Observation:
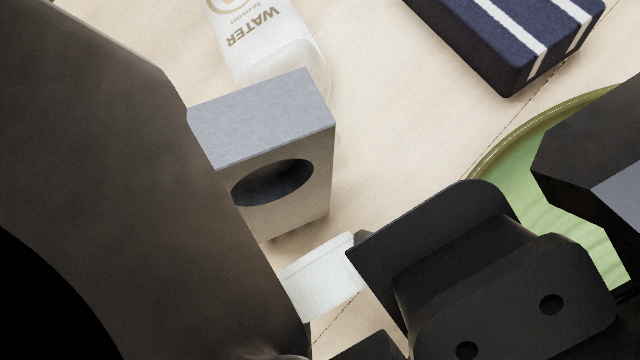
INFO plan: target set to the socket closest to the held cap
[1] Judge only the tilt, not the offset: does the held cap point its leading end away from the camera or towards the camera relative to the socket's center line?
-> towards

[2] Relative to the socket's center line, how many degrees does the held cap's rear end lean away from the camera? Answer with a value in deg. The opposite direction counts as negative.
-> 7

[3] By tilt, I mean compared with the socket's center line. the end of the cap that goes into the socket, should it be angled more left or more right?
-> right

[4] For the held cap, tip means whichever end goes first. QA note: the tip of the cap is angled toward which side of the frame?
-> Left
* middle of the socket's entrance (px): (273, 184)
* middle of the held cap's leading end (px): (312, 253)
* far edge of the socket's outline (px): (279, 198)
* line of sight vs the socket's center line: 66 degrees
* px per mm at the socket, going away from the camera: 1.0
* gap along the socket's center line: 32.5 mm
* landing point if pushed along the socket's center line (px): (280, 180)
